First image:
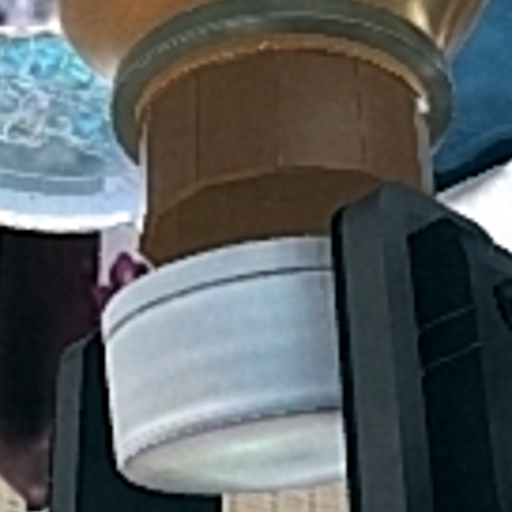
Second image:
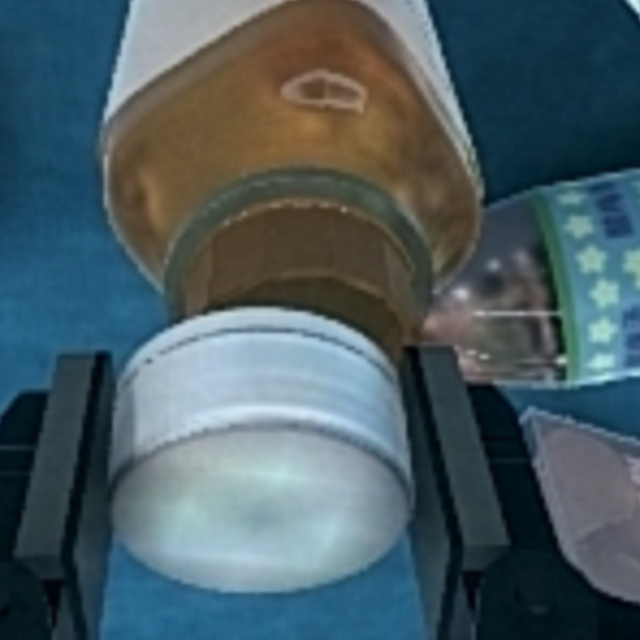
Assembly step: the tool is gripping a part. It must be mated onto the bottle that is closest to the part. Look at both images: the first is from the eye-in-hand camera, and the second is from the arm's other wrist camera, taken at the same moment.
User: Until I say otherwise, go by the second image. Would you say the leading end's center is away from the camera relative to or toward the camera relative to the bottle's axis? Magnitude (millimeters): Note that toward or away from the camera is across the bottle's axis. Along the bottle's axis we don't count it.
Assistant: away, 3.7 mm

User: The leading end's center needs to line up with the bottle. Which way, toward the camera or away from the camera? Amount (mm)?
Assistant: toward, 3.7 mm

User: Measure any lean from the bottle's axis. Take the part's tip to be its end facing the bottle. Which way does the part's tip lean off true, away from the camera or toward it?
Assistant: Toward

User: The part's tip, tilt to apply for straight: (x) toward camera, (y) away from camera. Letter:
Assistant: y

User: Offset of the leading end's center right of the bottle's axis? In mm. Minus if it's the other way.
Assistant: -6.6

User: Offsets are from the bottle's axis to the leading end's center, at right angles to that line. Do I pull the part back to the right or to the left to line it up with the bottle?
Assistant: right
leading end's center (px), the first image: (273, 305)
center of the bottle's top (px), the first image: (288, 242)
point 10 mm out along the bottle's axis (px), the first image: (291, 321)
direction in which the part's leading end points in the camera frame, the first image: [-0.11, -0.88, 0.47]
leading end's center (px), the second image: (258, 406)
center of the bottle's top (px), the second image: (303, 364)
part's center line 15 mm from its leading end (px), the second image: (260, 494)
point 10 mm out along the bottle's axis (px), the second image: (306, 413)
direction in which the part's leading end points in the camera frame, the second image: [-0.02, -0.71, 0.71]
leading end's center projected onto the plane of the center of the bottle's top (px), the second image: (258, 384)
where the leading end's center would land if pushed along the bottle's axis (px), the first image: (272, 271)

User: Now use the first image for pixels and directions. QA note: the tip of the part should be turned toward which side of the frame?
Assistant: Right

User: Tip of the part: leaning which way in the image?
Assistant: Left
